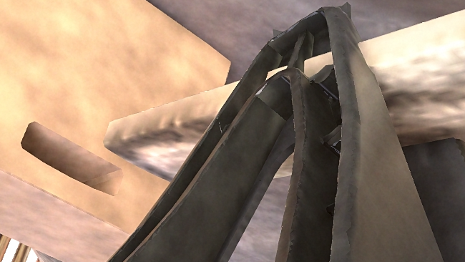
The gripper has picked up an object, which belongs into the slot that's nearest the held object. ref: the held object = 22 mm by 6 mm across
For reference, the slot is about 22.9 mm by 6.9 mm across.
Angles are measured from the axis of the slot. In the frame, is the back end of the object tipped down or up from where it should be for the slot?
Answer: down
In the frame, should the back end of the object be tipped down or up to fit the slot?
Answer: up
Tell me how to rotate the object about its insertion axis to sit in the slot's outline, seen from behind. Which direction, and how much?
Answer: Clockwise, 3 degrees
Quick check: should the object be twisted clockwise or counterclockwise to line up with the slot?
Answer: clockwise
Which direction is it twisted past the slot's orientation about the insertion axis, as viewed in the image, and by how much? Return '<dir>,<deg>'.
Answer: counterclockwise,3
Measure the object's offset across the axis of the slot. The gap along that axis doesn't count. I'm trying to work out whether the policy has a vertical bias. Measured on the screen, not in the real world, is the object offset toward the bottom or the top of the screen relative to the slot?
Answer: Bottom
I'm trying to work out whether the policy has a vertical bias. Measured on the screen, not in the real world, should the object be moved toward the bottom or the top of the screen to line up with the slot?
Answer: Top
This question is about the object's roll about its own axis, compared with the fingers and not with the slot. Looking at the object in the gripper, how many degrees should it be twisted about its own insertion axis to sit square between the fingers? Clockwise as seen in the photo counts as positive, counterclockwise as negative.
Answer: 8°
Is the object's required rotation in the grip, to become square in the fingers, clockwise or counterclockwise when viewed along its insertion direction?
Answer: Clockwise
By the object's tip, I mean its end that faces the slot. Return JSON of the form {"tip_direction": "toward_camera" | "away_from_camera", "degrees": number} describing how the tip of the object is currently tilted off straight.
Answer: {"tip_direction": "away_from_camera", "degrees": 4}
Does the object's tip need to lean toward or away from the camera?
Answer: It needs to lean toward the camera.
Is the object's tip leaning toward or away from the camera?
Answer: It's leaning away from the camera.
